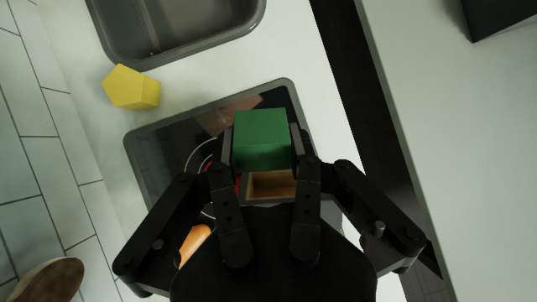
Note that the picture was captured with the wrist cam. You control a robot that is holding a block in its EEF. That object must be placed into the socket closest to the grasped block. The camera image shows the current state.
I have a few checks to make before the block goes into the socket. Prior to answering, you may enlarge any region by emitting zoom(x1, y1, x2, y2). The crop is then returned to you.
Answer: zoom(180, 90, 330, 240)
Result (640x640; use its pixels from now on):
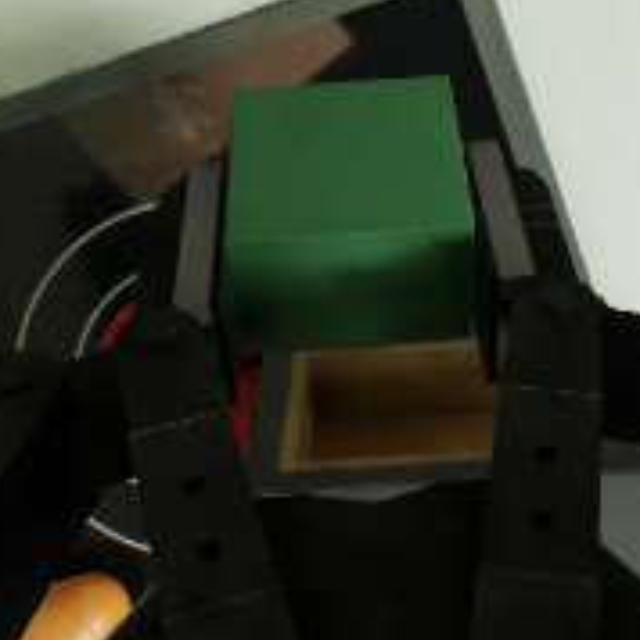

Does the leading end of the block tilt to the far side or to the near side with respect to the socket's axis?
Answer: Far side

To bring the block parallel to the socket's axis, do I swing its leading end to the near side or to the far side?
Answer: Near side

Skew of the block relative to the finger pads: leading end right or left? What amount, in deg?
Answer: 0°
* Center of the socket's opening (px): [409, 398]
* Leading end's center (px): [353, 263]
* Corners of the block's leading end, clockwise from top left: [251, 198], [448, 186], [471, 338], [245, 353]
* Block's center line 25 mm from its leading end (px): [345, 156]
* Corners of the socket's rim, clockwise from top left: [306, 356], [503, 345], [533, 448], [295, 461]
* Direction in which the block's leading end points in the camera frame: [0.04, 0.70, 0.72]
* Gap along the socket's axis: 28 mm
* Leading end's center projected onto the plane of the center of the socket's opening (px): [363, 400]
